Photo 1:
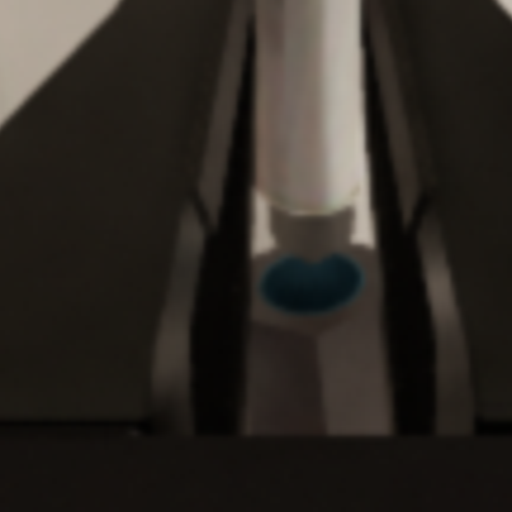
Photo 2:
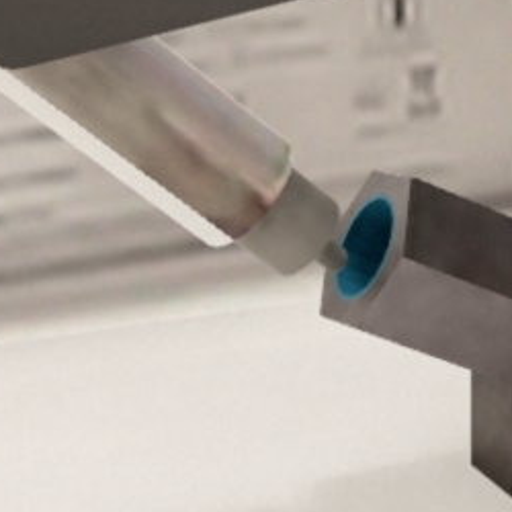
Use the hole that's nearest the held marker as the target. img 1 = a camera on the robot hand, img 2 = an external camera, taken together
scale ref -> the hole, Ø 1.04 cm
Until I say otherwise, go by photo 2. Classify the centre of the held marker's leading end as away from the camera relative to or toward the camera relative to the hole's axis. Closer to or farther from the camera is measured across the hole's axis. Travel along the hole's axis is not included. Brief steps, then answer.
Photo 2: leading end at [344, 265], hole at [364, 247]
Photo 1: leading end at [312, 259], hole at [311, 281]
Let g be the gap along the axis, d the offset away from photo 2's camera, and s the offset downward in photo 2
s ≈ 2.5 mm
In photo 2 it looks 1.2 mm out along the axis: 0.91 g + 0.42 d = 1.2
In photo 1 it looks 0.4 mm across the axis (right is positive): 0.89 d - 0.45 s = 0.4
Solving: g = 0.5 mm, d = 1.7 mm
Final answer: Away
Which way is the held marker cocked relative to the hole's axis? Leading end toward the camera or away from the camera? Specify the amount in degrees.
3° away
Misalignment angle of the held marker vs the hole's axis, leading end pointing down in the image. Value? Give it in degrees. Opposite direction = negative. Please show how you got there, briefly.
Leading end at [344, 265]
30 mm back along its center line: [118, 93]
If it were straight, that would be at [73, 163]
The difference has a component of 81.5 px up in the image
At about 10.61 px/mm, that's 81.5 / 10.61 = 7.7 mm
Its tail end leans asin(7.7 / 30) = 15° that way, so its leading end points down in the image
Final answer: 15
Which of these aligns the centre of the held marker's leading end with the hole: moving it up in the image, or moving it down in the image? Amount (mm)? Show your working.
Leading end at [344, 265], hole at [364, 247]
Gap along the axis ≈ 0.6 mm
Pushed straight in, it lands at [348, 267]
Its miss has a component of 24.7 px down in the image
Scale that way ≈ 9.81 px/mm
Offset = 24.7 / 9.81 = 2.5 mm
Final answer: 2.5 mm up
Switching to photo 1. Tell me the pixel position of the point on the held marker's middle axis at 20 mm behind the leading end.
[309, 120]
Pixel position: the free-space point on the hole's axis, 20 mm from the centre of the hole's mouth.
[292, 110]
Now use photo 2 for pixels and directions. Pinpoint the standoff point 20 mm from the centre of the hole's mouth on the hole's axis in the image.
[188, 179]
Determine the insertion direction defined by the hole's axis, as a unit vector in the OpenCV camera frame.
[0.80, 0.34, 0.50]
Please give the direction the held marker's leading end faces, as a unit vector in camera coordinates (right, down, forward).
[0.65, 0.56, 0.51]
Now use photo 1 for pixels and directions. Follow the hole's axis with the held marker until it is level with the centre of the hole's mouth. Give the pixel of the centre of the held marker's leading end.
[313, 264]
